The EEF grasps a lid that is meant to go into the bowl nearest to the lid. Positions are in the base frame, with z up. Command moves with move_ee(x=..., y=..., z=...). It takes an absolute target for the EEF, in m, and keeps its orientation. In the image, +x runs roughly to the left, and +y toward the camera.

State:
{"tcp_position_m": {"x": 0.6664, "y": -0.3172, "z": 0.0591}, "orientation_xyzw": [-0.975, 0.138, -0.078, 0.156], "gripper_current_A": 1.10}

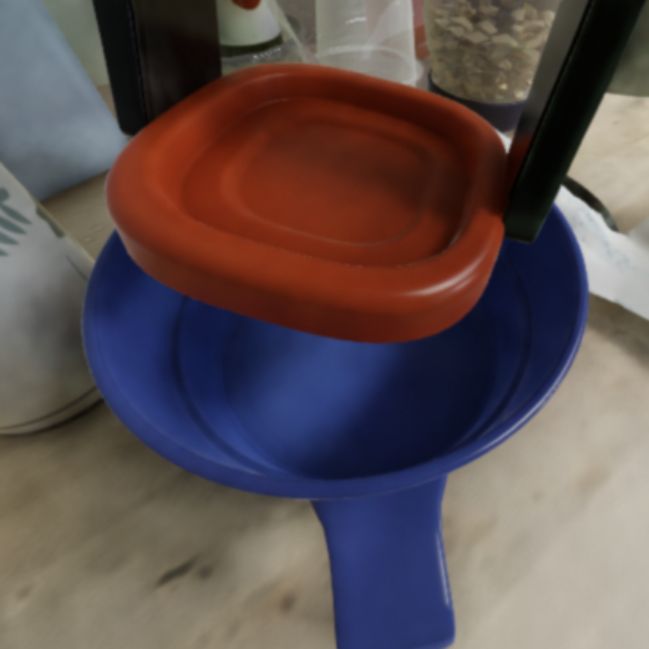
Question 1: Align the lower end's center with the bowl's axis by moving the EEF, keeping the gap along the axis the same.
move_ee(x=0.6649, y=-0.3160, z=0.0591)
